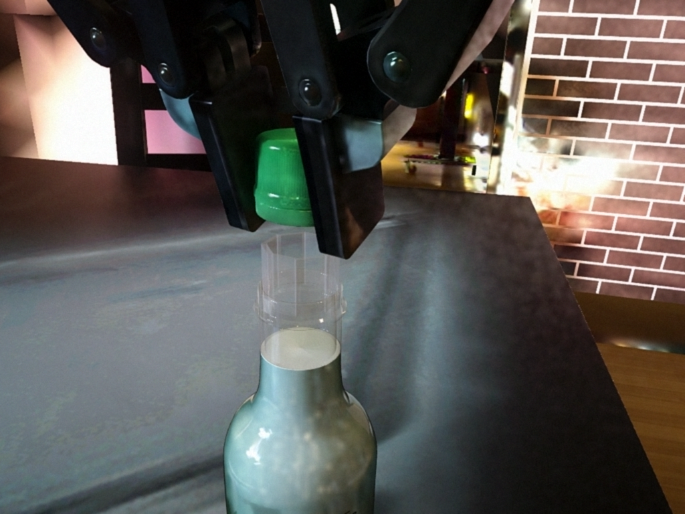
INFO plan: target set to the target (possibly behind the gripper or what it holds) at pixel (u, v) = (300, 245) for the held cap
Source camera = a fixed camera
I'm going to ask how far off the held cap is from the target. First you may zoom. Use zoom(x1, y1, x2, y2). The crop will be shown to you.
zoom(190, 150, 340, 300)
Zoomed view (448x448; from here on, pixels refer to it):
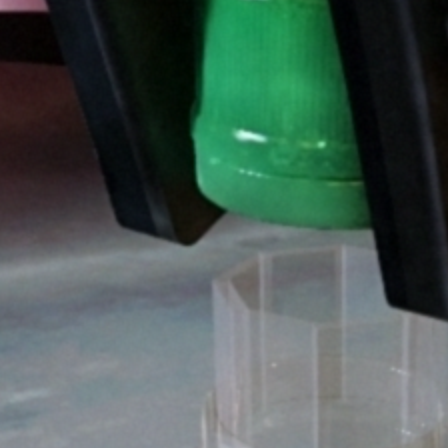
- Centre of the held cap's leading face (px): [342, 184]
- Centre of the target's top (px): [330, 284]
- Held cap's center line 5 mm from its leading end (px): [343, 128]
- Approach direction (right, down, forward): [-0.03, 0.92, 0.38]
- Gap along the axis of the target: 8.8 mm
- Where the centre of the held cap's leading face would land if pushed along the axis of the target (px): [342, 277]
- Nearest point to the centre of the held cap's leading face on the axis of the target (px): [330, 189]
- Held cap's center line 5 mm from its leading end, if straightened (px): [342, 128]
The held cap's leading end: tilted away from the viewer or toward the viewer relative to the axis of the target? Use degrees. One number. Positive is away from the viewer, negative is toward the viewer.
0.1
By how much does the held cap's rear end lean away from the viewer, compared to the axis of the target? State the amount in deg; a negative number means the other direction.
-0.1
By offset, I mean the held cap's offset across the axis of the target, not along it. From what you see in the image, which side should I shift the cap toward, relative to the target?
The left
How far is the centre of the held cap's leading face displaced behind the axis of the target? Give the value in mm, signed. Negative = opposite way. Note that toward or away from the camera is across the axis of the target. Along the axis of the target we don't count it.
1.7
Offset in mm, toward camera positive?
-1.7 mm
